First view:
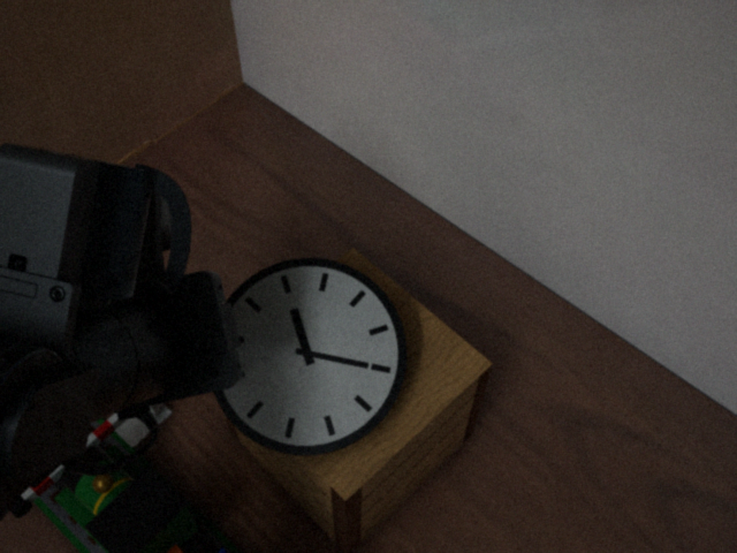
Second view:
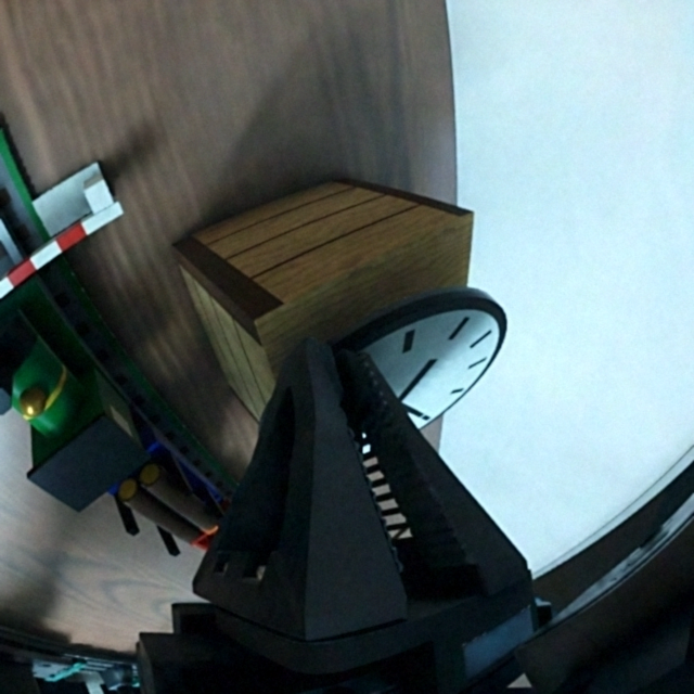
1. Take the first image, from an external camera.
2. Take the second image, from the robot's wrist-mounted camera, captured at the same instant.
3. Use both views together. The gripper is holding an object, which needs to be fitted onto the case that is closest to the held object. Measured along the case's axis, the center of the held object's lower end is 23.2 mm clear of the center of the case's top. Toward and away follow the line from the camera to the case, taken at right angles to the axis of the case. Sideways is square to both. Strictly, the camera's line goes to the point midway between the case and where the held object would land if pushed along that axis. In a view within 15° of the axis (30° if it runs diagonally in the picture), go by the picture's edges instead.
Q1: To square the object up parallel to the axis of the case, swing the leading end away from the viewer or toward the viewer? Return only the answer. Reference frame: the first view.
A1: toward

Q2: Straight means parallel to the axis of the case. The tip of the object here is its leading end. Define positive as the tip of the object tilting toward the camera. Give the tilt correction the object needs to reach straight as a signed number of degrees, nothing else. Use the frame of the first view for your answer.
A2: 20

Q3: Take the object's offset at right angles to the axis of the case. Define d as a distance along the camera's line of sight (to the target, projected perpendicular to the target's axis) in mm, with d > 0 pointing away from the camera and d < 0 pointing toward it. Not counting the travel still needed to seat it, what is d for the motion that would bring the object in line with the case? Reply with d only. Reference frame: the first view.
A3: 6

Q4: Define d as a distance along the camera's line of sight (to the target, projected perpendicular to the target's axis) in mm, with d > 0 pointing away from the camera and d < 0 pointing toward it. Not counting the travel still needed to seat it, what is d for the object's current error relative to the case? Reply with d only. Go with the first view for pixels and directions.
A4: -6

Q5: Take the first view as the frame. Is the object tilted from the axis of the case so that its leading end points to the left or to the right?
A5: right

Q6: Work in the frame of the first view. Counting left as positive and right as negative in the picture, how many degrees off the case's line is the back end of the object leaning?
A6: 3°

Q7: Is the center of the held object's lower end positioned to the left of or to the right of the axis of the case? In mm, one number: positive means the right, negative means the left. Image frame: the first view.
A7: -29

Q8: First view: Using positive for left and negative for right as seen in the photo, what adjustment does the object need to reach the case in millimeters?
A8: -29 mm
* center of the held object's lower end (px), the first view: [308, 355]
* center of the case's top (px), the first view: [349, 360]
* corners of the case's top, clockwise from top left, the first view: [205, 358], [353, 246], [493, 363], [345, 501]
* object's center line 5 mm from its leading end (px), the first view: [307, 353]
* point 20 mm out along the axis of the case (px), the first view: [349, 346]
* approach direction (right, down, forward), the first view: [-0.01, 0.58, 0.81]
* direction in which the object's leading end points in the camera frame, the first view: [0.01, 0.27, 0.96]
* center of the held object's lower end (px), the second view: [389, 392]
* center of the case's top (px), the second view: [393, 361]
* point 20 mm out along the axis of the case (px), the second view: [419, 379]
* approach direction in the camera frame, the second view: [-0.64, -0.46, 0.61]
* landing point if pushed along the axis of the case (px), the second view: [358, 368]
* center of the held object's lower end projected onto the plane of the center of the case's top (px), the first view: [309, 371]

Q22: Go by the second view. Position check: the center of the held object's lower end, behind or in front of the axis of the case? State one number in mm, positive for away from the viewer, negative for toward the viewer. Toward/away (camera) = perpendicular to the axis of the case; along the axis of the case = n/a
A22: -26
